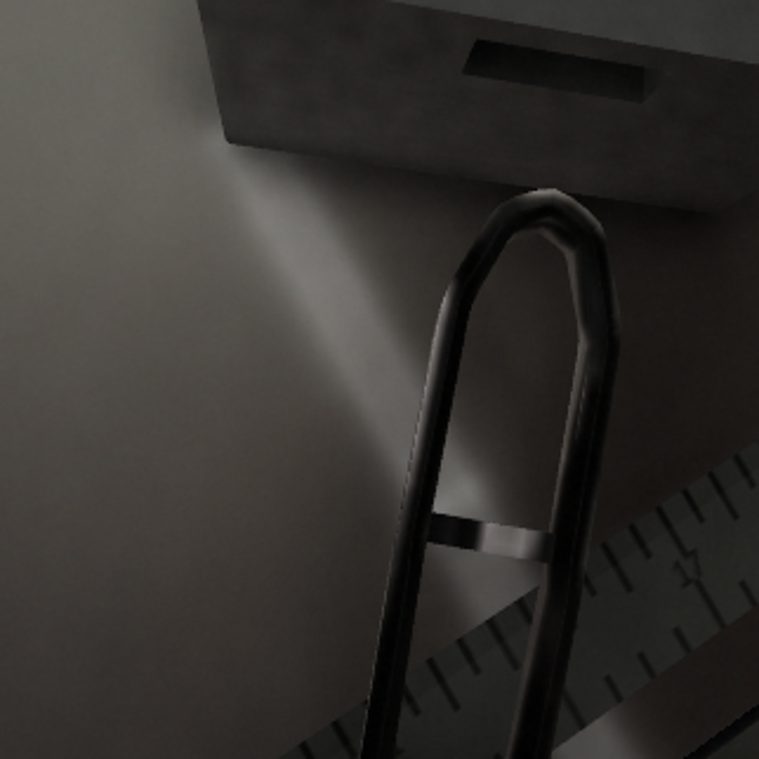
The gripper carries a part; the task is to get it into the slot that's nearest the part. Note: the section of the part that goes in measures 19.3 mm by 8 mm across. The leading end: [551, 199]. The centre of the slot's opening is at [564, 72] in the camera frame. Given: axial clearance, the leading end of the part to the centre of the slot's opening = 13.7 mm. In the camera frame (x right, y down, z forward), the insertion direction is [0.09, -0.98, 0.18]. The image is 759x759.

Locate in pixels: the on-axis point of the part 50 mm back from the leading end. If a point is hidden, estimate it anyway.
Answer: [457, 665]

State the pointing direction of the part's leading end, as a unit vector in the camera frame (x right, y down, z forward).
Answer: [0.20, -0.96, 0.21]

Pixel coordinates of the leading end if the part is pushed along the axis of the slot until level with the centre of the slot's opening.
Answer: [561, 82]

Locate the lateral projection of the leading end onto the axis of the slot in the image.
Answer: [554, 192]

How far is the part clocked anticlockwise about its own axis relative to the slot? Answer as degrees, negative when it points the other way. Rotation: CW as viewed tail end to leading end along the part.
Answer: 4

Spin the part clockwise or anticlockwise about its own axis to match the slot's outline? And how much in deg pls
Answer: Clockwise, 4°

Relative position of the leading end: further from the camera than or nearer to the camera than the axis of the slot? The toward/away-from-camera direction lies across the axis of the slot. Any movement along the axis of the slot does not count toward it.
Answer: Further

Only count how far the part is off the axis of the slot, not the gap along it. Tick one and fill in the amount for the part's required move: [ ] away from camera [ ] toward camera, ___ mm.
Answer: Toward camera, 3.0 mm

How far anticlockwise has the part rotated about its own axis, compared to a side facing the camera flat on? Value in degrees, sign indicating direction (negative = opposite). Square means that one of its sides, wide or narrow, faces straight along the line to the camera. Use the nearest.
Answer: -6

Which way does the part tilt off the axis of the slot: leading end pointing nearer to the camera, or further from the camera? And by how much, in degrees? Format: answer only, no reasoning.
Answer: Further, 2°

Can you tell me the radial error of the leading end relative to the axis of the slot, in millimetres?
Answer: 3.0 mm
